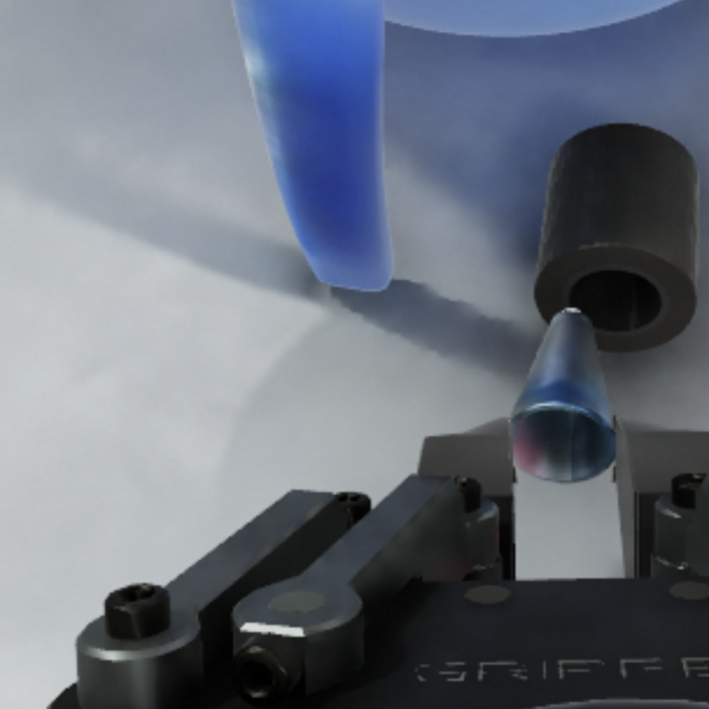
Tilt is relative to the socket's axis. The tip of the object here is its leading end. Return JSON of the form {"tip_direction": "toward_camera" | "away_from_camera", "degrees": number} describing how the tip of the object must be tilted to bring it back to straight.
{"tip_direction": "toward_camera", "degrees": 8}
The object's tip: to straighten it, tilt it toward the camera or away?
Toward, by 8°.
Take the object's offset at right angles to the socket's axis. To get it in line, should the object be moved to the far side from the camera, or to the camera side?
To the far side from the camera, 6.9 mm.
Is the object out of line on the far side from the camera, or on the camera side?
On the camera side, 6.9 mm.
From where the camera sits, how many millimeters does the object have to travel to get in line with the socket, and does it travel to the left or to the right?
7.4 mm, to the right
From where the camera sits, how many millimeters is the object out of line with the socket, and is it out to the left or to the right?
7.4 mm, to the left
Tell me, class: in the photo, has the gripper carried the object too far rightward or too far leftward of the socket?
It has carried it too far leftward.
